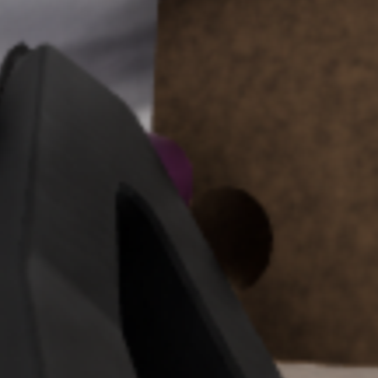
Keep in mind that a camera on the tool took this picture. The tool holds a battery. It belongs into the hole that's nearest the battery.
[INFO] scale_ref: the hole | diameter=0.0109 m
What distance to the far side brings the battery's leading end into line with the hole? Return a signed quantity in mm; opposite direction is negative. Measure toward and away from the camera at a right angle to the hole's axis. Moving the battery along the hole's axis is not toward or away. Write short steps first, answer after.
Leading end at x=156, y=185, hole at x=224, y=239
Gap along the axis ≈ 2.7 mm
Pushed straight in, it lands at x=166, y=190
Its miss has a component of 73.1 px to the far side
Scale that way ≈ 8.49 px/mm
Offset = 73.1 / 8.49 = 8.6 mm
Answer: -8.6
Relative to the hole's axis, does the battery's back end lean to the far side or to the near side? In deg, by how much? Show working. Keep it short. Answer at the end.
Leading end at x=156, y=185
10 mm back along its center line: x=109, y=172
If it were straight, that would be at x=117, y=163
The difference has a component of 3.7 px to the far side
At about 8.43 px/mm, that's 3.7 / 8.43 = 0.4 mm
Its back end leans asin(0.4 / 10) = 2° that way, so its leading end points to the near side
Answer: Far side, 2°
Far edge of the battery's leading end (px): x=121, y=165
